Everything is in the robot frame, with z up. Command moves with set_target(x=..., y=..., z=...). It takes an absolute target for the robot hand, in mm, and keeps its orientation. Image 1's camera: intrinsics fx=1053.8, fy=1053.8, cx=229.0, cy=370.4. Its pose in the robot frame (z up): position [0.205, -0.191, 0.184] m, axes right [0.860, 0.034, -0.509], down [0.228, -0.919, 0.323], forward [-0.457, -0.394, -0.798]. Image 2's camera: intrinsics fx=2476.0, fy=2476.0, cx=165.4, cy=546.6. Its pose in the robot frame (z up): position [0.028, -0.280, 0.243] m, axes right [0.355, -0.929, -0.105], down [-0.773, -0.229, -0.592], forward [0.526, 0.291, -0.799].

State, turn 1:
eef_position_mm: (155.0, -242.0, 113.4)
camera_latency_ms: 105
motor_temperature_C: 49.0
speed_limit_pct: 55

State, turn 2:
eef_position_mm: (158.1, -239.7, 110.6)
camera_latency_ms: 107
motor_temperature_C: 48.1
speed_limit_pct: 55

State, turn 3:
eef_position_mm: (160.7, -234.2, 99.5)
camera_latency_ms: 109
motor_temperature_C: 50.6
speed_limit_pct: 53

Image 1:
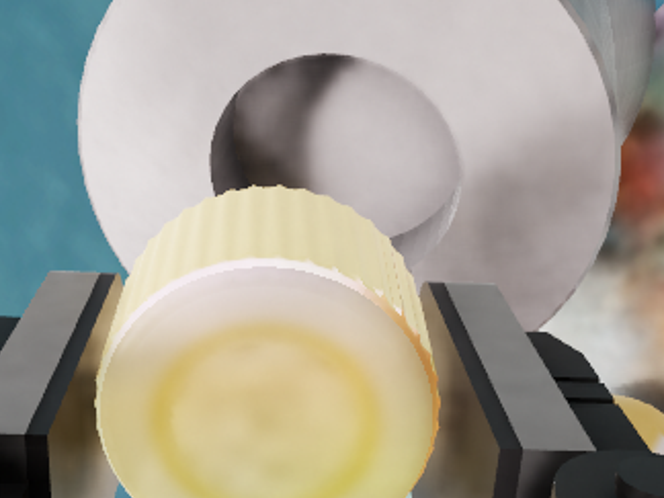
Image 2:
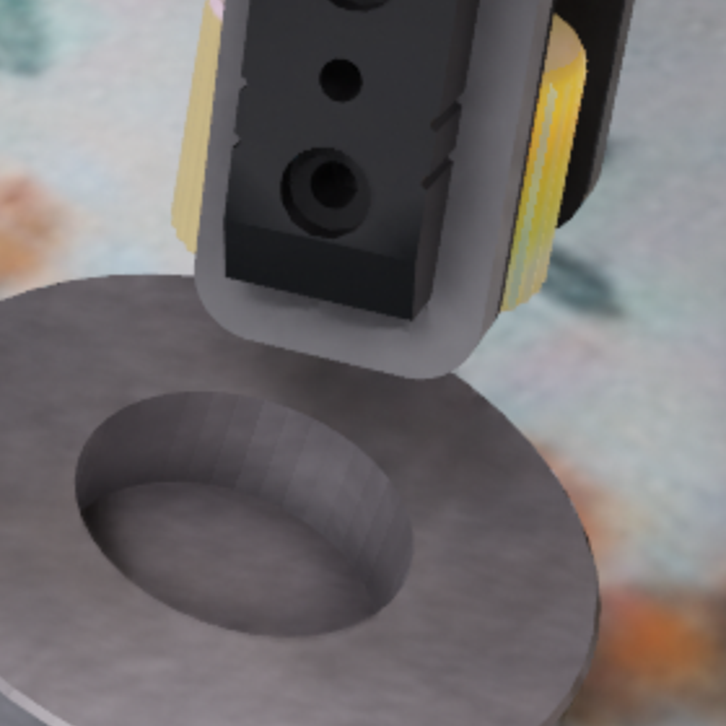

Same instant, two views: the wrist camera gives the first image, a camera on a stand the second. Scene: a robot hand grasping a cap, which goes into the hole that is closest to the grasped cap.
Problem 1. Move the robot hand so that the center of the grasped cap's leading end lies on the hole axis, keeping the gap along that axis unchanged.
set_target(x=161.5, y=-232.6, z=99.7)

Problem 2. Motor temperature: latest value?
50.6 C
